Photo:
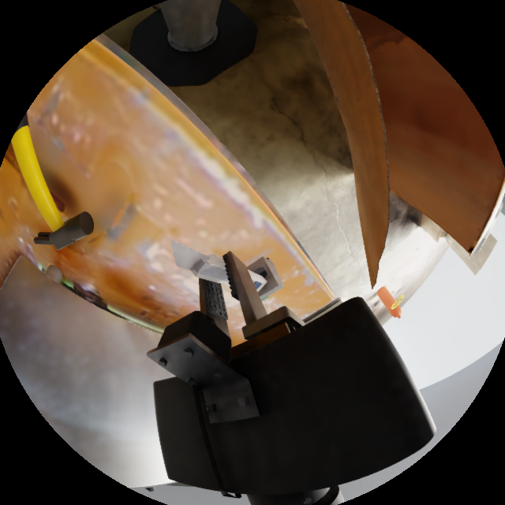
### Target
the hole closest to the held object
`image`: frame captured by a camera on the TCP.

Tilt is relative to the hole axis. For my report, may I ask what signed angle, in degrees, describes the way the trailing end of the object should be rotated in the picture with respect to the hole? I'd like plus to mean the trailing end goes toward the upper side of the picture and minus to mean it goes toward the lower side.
-3°
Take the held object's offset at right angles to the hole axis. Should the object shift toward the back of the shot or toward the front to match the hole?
Toward the back
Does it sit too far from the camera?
No.
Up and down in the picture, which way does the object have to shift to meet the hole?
Up
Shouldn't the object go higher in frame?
Yes
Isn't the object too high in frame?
No
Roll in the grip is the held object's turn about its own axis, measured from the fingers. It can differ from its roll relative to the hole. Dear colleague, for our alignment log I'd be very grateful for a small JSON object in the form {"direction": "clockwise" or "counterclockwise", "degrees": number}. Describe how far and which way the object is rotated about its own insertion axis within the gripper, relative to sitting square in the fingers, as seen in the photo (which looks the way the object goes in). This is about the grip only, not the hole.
{"direction": "counterclockwise", "degrees": 18}
